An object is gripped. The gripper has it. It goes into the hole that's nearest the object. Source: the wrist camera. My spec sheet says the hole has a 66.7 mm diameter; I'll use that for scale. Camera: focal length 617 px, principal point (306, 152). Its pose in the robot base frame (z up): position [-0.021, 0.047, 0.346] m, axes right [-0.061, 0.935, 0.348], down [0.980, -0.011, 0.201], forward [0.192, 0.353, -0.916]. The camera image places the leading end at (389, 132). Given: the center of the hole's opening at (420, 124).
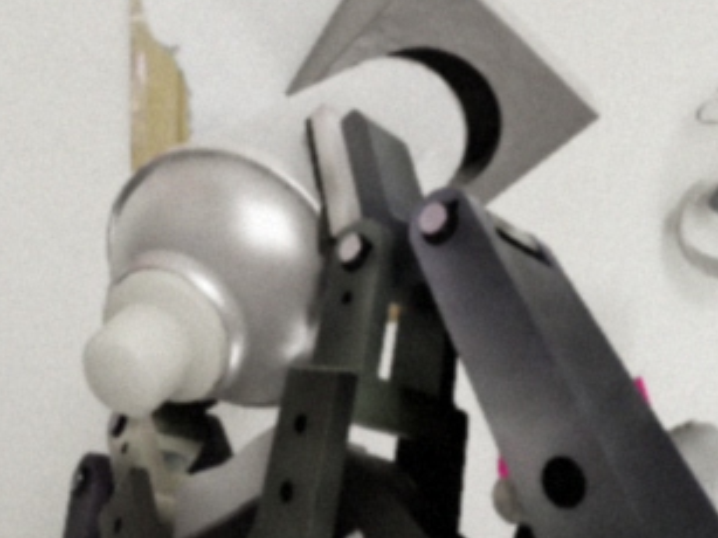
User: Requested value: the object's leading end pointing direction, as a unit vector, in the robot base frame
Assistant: [-0.12, 0.67, -0.73]
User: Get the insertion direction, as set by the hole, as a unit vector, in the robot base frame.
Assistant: [-0.18, 0.62, -0.76]
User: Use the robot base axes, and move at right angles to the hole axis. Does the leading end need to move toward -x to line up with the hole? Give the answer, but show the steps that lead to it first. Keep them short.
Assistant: Move to the right ≈ 12.7 mm, along [0.00, 0.77, 0.63]
Move toward the bottom of the picture ≈ -3.6 mm, along [0.98, 0.11, -0.14]
x: 12.7 × 0.0 + -3.6 × 0.98 = -3.5 mm
Answer: yes
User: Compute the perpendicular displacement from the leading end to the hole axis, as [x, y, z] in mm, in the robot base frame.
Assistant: [-3.5, 9.4, 8.5]
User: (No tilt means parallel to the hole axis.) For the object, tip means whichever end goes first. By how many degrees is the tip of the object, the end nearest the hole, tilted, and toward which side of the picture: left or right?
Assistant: 3° to the right
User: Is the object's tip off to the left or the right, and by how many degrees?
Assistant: The right, 3°
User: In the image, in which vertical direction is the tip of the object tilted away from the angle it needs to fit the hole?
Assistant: Down
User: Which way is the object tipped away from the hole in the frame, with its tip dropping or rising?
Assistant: dropping
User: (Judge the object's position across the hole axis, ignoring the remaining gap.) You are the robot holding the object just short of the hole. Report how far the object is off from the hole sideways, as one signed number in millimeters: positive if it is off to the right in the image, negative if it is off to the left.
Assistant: -12.7 mm
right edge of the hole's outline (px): (501, 132)
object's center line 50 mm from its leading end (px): (352, 165)
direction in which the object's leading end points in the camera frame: [0.38, -0.27, 0.88]
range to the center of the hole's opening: 27.2 cm
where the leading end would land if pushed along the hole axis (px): (391, 128)
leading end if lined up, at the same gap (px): (419, 127)
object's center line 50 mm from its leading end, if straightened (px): (360, 174)
